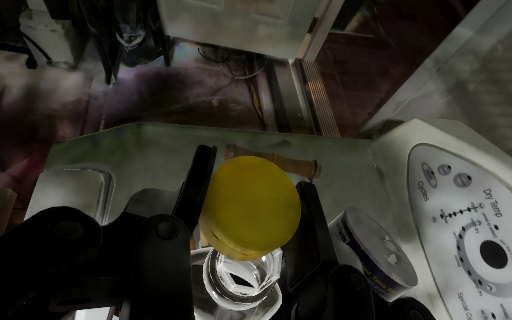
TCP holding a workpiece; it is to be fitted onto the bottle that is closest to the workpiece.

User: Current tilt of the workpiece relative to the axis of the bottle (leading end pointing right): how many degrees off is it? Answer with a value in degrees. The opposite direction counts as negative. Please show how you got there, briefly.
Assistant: Leading end at (242, 214)
10 mm back along its center line: (251, 205)
If it were straight, that would be at (247, 204)
The difference has a component of 3.8 px right
At about 2.77 px/mm, that's 3.8 / 2.77 = 1.4 mm
Its tail end leans asin(1.4 / 10) = 8° that way, so its leading end points left
=> -8
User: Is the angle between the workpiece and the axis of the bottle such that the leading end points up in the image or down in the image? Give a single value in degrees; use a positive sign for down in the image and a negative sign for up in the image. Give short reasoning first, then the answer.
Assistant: Leading end at (242, 214)
10 mm back along its center line: (251, 205)
If it were straight, that would be at (247, 204)
The difference has a component of 0.2 px down in the image
At about 2.65 px/mm, that's 0.2 / 2.65 = 0.1 mm
Its tail end leans asin(0.1 / 10) = 1° that way, so its leading end points up in the image
=> -1
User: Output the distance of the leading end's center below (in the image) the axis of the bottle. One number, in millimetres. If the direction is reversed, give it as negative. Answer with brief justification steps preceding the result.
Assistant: Leading end at (242, 214), bottle at (252, 257)
Gap along the axis ≈ 24.5 mm
Pushed straight on, it lands at (232, 232)
Its miss has a component of 23.2 px up in the image
Scale that way ≈ 2.26 px/mm
Offset = 23.2 / 2.26 = 10.3 mm
=> -10.3
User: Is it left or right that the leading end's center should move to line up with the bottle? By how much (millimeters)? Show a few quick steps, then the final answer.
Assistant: Leading end at (242, 214), bottle at (252, 257)
Gap along the axis ≈ 24.5 mm
Pushed straight on, it lands at (232, 232)
Its miss has a component of 20.8 px left
Scale that way ≈ 2.2 px/mm
Offset = 20.8 / 2.2 = 9.5 mm
=> 9.5 mm right
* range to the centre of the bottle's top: 13.3 cm
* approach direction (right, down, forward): [-0.23, 0.50, 0.83]
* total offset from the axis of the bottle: 14.0 mm
